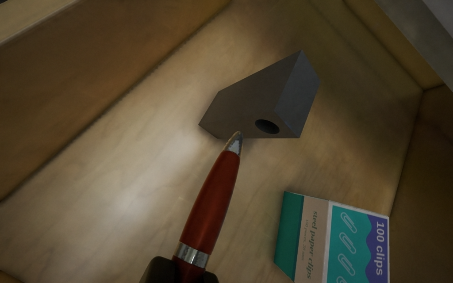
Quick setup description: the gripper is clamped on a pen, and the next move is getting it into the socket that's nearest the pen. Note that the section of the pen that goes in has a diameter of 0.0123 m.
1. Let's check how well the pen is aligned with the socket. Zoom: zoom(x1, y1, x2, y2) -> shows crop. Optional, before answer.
zoom(120, 40, 300, 220)
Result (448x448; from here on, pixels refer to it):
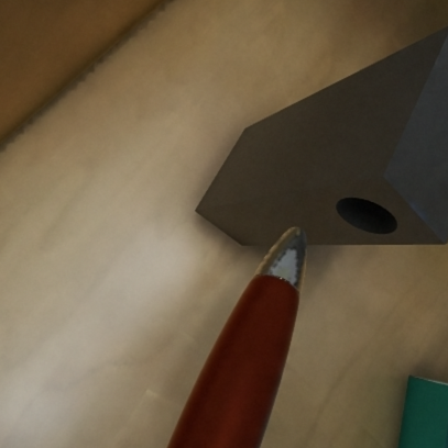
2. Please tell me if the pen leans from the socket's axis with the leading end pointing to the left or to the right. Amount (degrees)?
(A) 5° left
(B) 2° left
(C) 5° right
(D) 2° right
A
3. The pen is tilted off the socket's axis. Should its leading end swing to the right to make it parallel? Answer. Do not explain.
yes
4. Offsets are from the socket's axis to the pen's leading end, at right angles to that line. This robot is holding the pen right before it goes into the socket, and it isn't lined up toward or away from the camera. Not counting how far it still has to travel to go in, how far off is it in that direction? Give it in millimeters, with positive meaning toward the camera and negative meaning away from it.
+8 mm
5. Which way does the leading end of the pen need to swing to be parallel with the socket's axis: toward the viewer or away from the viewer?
toward
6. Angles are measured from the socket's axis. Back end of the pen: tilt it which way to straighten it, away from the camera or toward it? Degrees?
Away from the camera, 17°
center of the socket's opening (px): (365,216)
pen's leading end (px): (297,232)
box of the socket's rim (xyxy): [335, 197, 397, 234]
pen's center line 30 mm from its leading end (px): (245,361)
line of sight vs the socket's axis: 63°
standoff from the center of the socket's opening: 14 mm
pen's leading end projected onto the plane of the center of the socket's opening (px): (324,178)
